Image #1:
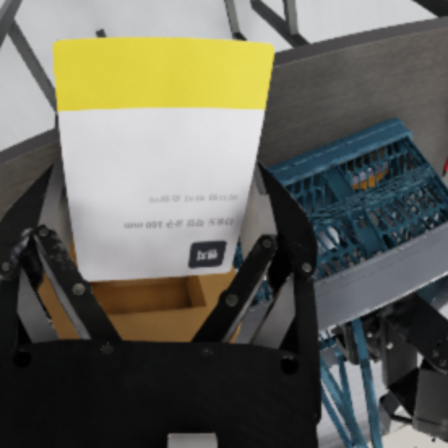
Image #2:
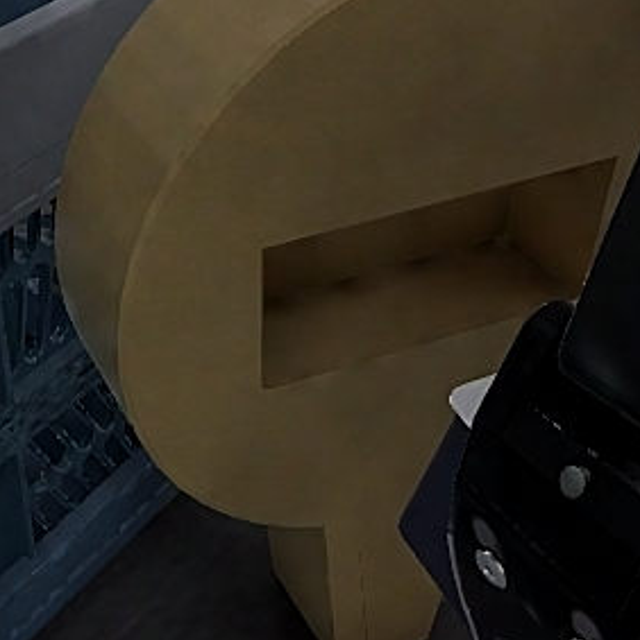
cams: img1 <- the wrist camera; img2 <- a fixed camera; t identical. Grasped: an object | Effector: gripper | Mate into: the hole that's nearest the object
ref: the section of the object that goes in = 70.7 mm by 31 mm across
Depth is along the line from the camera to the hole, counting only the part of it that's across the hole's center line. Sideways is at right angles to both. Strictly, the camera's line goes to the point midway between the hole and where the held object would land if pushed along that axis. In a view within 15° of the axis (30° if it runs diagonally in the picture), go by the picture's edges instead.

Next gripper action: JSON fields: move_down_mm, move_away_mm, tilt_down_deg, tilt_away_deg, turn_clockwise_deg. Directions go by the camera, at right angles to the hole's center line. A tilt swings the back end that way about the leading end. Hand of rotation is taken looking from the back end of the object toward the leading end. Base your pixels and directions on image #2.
{"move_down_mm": 3.4, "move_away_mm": 2.6, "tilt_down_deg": -5, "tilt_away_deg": -12, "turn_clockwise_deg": -4}
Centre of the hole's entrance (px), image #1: (143, 288)
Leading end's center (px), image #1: (153, 255)
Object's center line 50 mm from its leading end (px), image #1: (156, 167)
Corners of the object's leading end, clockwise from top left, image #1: (83, 237), (215, 232), (228, 273), (80, 281)
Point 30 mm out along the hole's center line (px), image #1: (150, 260)
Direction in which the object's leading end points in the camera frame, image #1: [-0.03, 0.79, 0.61]
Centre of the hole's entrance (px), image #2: (437, 274)
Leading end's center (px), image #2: (596, 390)
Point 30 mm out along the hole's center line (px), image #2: (540, 369)
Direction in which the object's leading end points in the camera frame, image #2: [-0.43, -0.69, 0.59]
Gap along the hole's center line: 41.5 mm
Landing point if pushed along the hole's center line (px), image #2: (444, 254)
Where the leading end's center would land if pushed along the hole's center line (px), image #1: (143, 294)
